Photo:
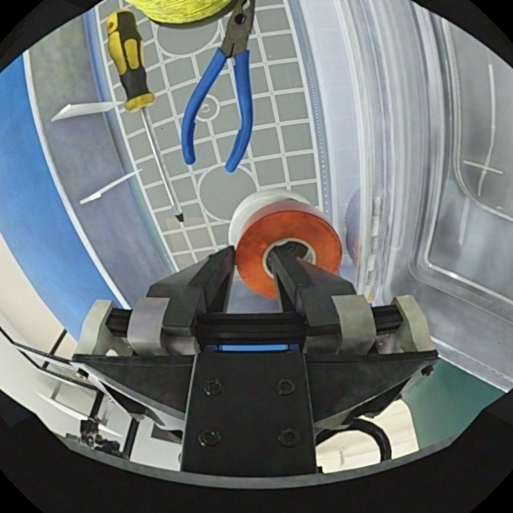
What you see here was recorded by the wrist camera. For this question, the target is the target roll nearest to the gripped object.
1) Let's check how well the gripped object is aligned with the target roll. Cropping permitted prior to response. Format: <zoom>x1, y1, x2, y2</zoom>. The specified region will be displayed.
<zoom>220, 100, 430, 310</zoom>
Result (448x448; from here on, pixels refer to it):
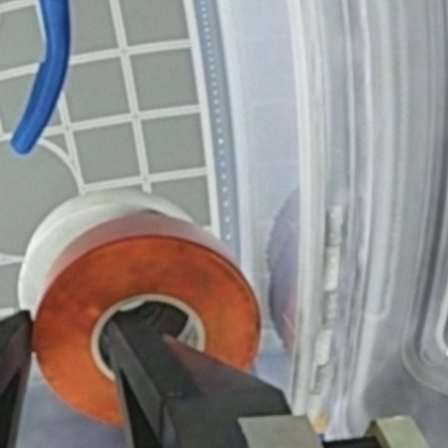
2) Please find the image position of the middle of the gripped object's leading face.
(144, 313)
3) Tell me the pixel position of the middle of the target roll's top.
(119, 298)
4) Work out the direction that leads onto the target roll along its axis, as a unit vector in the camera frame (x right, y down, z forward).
[0.05, -0.57, 0.82]
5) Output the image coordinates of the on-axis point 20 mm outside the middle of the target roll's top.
(120, 329)
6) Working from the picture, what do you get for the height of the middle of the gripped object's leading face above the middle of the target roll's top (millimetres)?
11
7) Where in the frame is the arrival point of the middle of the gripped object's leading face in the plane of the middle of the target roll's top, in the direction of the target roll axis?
(142, 296)
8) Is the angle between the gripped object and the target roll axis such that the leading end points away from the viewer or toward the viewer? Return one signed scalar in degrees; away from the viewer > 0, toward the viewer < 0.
1
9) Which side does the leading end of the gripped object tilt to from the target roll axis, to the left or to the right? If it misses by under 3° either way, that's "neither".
neither
